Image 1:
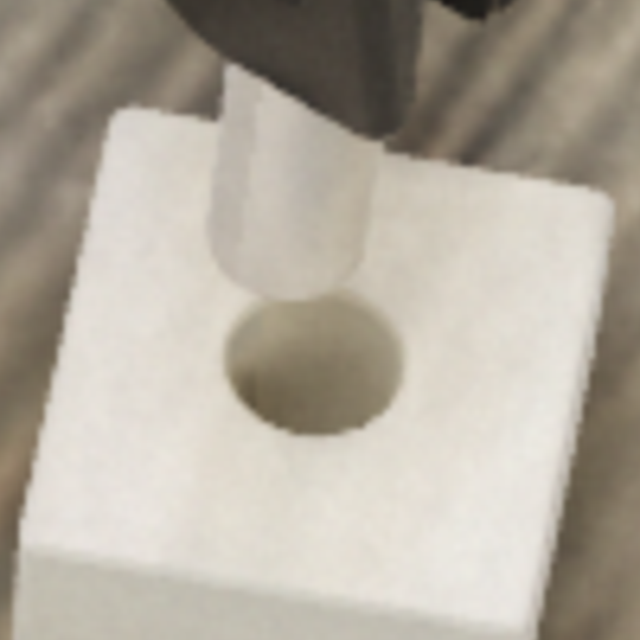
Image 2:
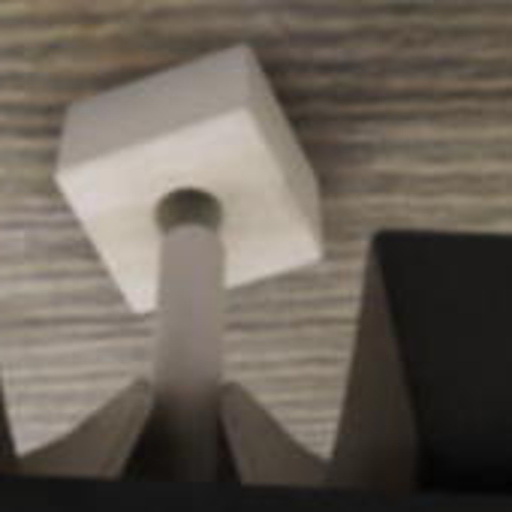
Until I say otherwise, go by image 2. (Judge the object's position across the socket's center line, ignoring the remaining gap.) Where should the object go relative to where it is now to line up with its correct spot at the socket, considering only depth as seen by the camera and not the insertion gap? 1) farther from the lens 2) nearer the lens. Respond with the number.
1
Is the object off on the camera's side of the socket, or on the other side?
the camera's side
